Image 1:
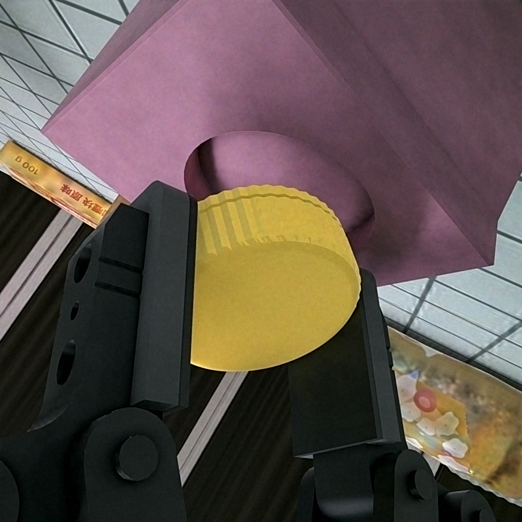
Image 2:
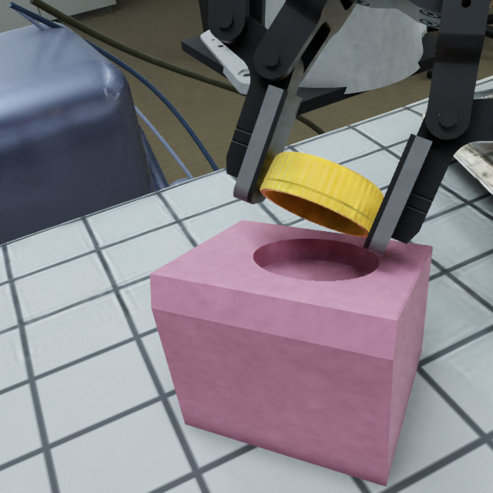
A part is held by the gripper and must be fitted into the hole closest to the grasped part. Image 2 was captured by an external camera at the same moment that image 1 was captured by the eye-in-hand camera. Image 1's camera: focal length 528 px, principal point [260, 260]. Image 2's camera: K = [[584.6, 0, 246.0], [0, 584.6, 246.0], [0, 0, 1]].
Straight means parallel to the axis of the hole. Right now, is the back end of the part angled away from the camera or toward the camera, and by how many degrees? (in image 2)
Away from the camera, 25 degrees
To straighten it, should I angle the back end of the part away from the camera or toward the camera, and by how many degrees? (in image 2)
Toward the camera, 25 degrees
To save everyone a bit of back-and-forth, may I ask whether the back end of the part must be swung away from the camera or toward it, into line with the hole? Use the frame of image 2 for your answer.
Toward
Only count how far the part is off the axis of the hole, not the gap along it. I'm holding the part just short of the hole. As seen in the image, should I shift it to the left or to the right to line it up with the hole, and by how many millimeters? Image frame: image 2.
To the right, 1 mm
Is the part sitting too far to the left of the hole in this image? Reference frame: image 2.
Yes
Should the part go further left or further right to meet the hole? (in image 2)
right
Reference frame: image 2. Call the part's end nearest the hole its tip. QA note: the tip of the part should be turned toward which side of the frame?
Right
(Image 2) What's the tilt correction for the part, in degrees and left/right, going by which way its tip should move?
20° right
